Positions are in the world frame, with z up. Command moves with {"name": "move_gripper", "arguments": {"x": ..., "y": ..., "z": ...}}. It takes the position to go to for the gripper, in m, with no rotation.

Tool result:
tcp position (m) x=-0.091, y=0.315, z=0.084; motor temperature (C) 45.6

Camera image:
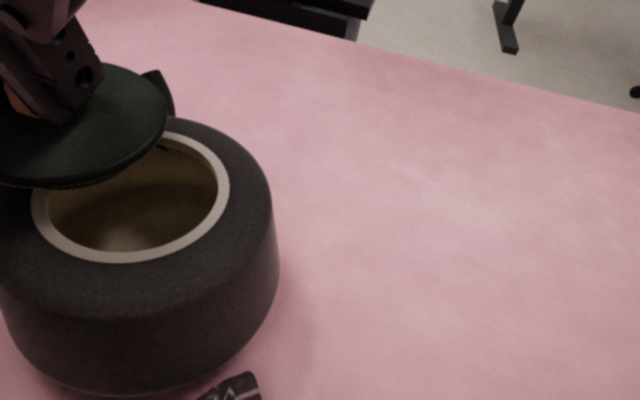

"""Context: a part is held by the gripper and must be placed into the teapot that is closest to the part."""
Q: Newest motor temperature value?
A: 45.6 C
